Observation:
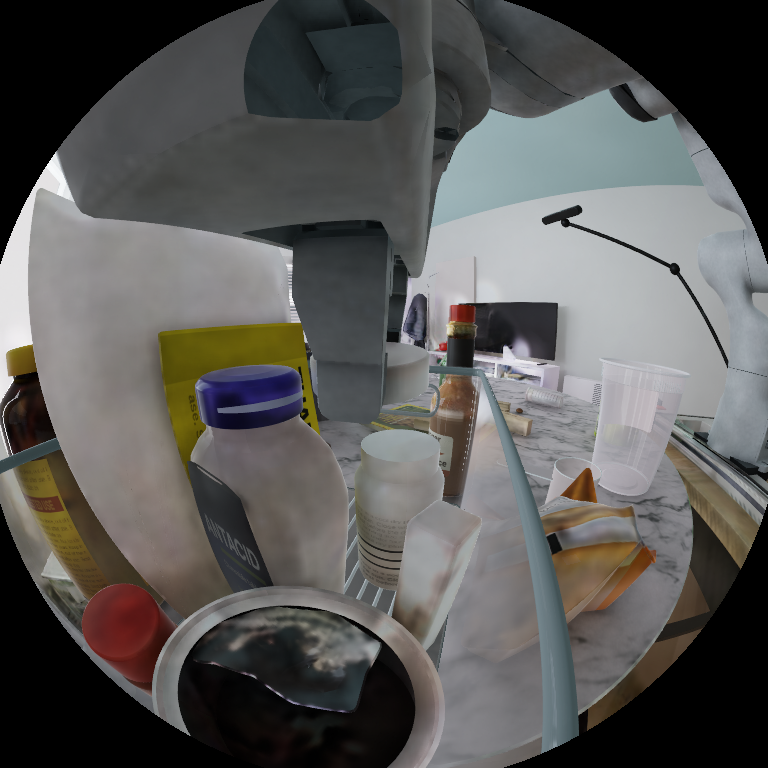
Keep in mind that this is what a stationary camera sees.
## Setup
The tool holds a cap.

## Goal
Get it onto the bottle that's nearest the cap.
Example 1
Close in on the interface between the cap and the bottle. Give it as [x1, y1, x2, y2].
[240, 330, 520, 610]
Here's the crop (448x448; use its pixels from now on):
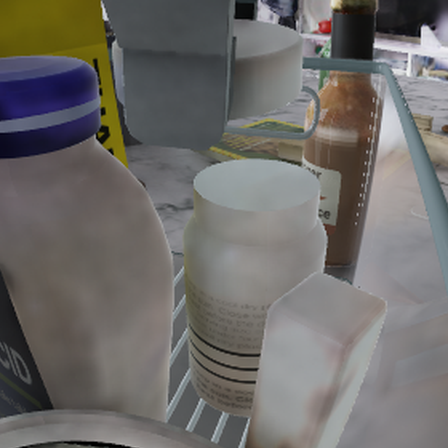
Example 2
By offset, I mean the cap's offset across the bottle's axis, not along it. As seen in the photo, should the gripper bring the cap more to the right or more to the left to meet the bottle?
It should bring it more to the right.
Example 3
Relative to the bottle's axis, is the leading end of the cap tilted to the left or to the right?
right
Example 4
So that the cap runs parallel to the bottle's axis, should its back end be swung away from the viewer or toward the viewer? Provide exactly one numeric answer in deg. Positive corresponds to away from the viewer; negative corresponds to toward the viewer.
7
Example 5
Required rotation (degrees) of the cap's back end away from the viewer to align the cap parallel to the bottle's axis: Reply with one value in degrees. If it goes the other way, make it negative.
7
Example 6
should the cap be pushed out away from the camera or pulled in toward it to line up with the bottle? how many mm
pushed out away from the camera, 21.1 mm
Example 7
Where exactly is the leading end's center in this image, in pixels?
(208, 85)
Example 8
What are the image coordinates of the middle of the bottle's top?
(257, 181)
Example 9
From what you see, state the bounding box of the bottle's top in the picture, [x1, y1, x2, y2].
[193, 158, 321, 211]
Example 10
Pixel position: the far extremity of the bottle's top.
(254, 158)
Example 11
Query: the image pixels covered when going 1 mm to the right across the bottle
3.1
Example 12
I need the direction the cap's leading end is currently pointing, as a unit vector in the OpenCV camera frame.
[0.02, 0.94, 0.33]
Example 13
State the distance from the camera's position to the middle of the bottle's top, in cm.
14.4 cm
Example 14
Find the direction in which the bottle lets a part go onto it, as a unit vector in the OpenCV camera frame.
[-0.01, 0.98, 0.20]
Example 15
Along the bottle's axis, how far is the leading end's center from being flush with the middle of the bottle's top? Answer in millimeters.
35.7 mm
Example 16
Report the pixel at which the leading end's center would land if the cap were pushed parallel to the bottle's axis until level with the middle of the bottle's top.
(209, 211)
